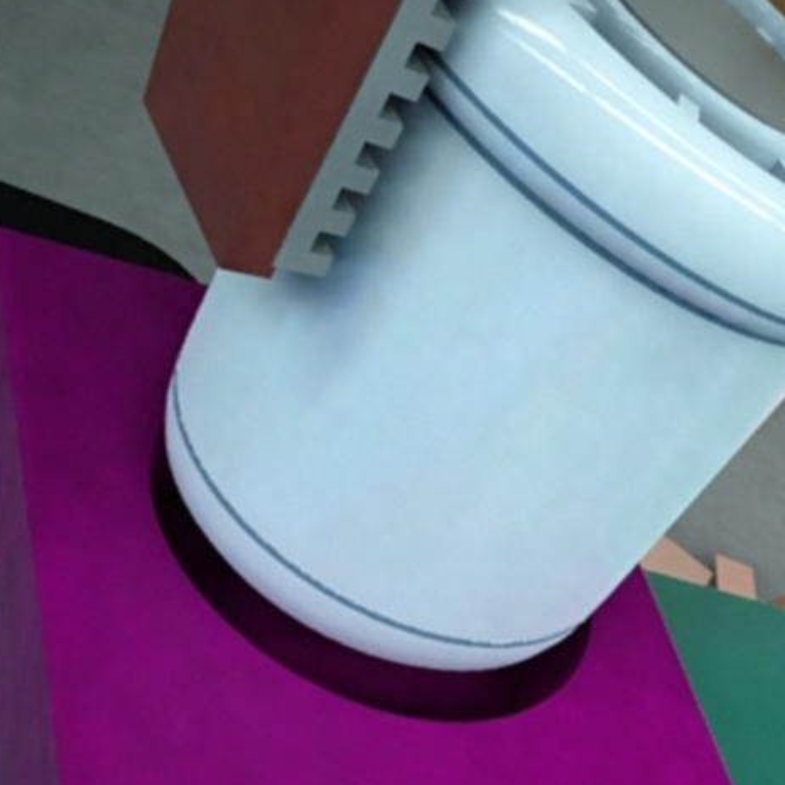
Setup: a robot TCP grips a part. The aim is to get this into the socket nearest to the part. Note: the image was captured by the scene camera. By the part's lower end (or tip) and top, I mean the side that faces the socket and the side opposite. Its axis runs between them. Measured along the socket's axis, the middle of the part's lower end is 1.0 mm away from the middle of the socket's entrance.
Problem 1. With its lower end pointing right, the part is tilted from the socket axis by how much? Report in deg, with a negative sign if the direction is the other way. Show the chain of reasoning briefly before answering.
Lower end at (390, 507)
50 mm back along its center line: (622, 159)
If it were straight, that would be at (620, 157)
The difference has a component of 2.8 px right
At about 11.6 px/mm, that's 2.8 / 11.6 = 0.2 mm
Its top leans asin(0.2 / 50) = 0° that way
=> 0
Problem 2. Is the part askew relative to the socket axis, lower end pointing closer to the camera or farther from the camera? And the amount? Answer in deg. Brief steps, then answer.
Lower end at (390, 507)
50 mm back along its center line: (622, 159)
If it were straight, that would be at (620, 157)
The difference has a component of 0.1 px farther from the camera
At about 3.82 px/mm, that's 0.1 / 3.82 = 0.0 mm
Its top leans asin(0.0 / 50) = 0° that way
=> 0°
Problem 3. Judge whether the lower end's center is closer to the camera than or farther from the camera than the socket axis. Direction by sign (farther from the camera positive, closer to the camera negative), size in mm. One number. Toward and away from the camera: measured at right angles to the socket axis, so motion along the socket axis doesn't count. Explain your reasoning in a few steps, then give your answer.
Lower end at (390, 507), socket at (397, 531)
Gap along the axis ≈ 1.0 mm
Pushed straight in, it lands at (386, 512)
Its miss has a component of 10.3 px farther from the camera
Scale that way ≈ 5.56 px/mm
Offset = 10.3 / 5.56 = 1.9 mm
=> 1.9
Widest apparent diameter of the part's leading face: 445 px
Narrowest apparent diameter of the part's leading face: 268 px
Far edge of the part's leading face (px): (455, 411)
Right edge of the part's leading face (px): (564, 617)
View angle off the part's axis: 50°
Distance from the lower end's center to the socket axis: 2.8 mm
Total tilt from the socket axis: 0°
